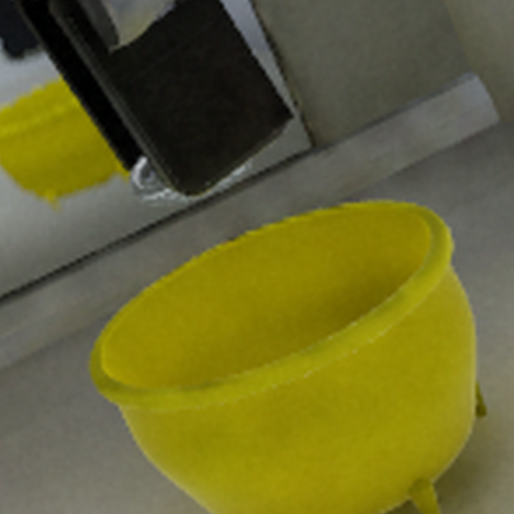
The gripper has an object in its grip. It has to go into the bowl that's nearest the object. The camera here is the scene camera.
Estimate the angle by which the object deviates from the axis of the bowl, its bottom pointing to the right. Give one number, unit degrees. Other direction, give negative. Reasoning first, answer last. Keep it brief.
Bottom at (196, 188)
10 mm back along its center line: (178, 130)
If it were straight, that would be at (171, 133)
The difference has a component of 6.9 px to the right
At about 6.26 px/mm, that's 6.9 / 6.26 = 1.1 mm
Its top leans asin(1.1 / 10) = 6° that way, so its bottom points to the left
Answer: -6
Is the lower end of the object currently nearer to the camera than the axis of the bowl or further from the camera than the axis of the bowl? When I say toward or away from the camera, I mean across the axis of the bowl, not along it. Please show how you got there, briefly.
Bottom at (196, 188), bowl at (260, 289)
Gap along the axis ≈ 16.3 mm
Pushed straight in, it lands at (236, 275)
Its miss has a component of 22.7 px further from the camera
Scale that way ≈ 2.18 px/mm
Offset = 22.7 / 2.18 = 10.4 mm
Answer: Further
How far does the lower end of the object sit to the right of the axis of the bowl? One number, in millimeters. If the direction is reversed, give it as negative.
-2.5
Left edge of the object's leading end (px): (140, 206)
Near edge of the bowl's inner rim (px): (291, 355)
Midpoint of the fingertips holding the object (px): (209, 151)
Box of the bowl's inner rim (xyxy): [101, 206, 429, 386]
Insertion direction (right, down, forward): [0.42, 0.89, 0.19]
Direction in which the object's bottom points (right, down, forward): [0.32, 0.93, 0.18]
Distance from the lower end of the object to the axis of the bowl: 10.7 mm
